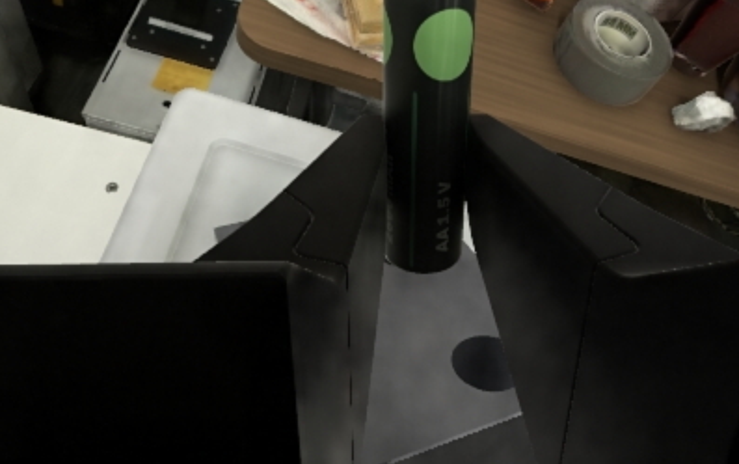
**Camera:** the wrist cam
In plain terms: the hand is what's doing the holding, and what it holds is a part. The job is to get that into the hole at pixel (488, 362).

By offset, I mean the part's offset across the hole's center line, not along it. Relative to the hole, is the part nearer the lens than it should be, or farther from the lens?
Nearer

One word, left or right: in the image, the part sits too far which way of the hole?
left
